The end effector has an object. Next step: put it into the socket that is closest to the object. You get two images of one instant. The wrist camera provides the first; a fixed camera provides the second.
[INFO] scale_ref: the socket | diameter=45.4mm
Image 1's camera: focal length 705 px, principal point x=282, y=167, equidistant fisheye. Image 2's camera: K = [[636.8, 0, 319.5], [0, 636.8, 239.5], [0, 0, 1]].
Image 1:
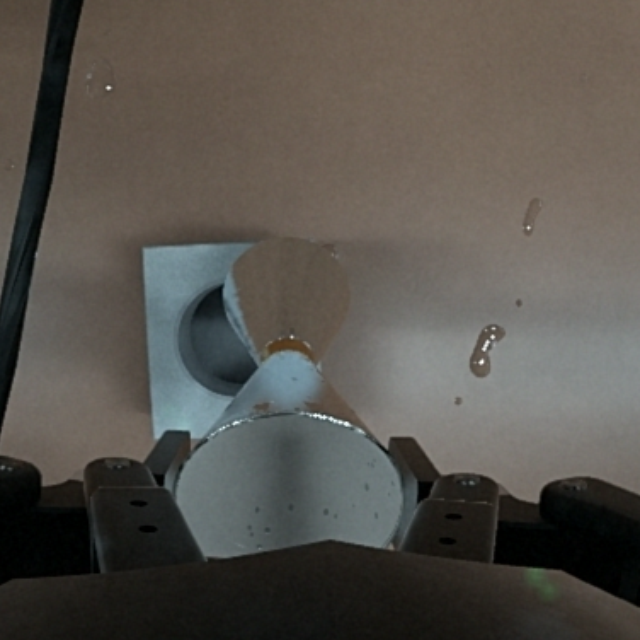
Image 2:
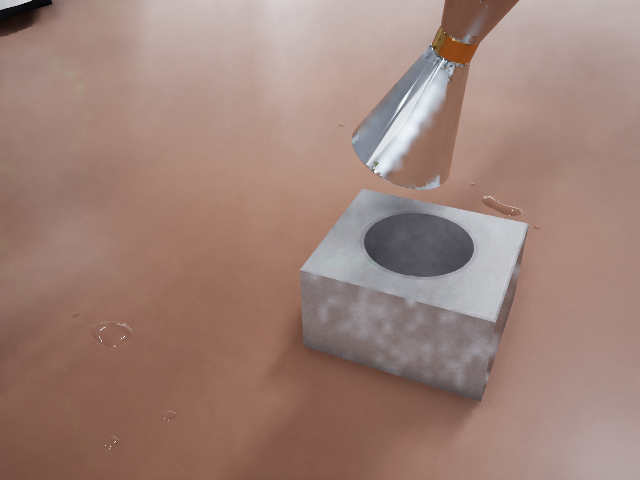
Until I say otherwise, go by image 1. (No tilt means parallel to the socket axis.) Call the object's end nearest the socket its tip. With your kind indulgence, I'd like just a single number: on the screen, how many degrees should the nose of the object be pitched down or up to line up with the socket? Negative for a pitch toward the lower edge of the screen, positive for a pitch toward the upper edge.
-21°

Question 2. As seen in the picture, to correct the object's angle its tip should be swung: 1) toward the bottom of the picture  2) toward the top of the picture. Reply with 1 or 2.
1

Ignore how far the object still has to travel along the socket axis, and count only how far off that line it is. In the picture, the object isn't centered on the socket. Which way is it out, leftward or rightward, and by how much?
Rightward, 19.8 mm

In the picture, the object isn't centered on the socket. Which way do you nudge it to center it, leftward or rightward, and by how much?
Leftward, 19.8 mm

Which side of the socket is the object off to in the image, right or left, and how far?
Right, 19.8 mm

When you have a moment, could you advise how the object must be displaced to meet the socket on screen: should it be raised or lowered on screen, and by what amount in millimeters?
Lowered, 17.4 mm
